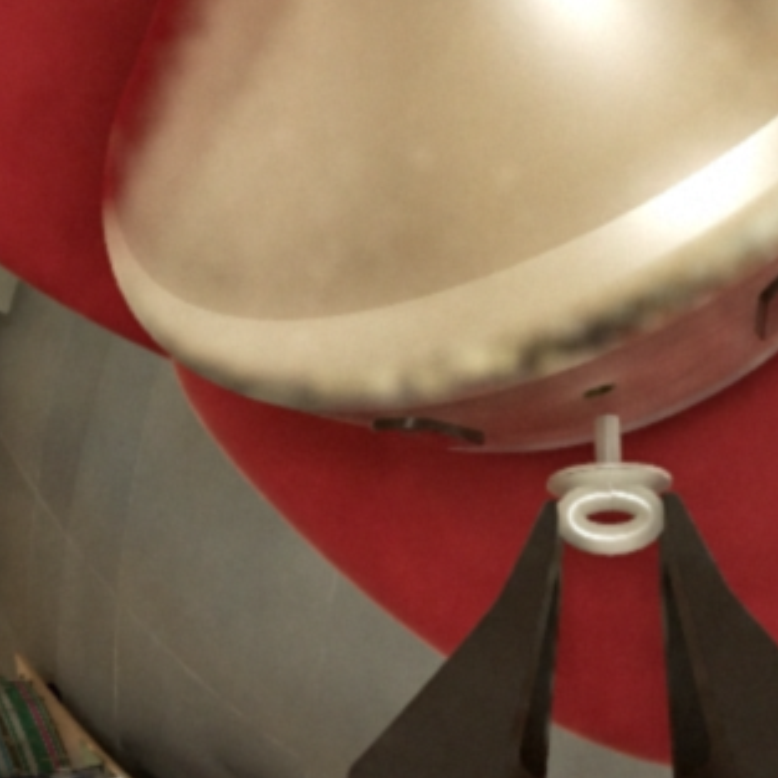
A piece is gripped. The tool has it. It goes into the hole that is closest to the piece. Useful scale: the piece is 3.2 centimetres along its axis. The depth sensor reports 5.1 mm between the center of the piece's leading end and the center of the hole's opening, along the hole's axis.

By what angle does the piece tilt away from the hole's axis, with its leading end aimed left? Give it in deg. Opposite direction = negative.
-14
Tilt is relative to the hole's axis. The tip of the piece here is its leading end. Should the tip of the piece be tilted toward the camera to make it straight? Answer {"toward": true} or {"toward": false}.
{"toward": true}
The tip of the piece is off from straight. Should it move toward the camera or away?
toward
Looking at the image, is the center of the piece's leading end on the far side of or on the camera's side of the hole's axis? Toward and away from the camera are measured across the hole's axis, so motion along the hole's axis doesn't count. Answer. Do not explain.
Far side
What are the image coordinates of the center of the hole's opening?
[599, 392]
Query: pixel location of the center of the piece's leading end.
[606, 419]
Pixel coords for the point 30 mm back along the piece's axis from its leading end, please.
[611, 547]
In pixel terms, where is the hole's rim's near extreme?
[598, 389]
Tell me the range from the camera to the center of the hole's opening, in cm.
12.2 cm
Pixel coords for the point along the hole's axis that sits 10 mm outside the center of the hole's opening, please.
[612, 434]
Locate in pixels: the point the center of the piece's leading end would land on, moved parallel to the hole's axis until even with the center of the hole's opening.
[600, 399]
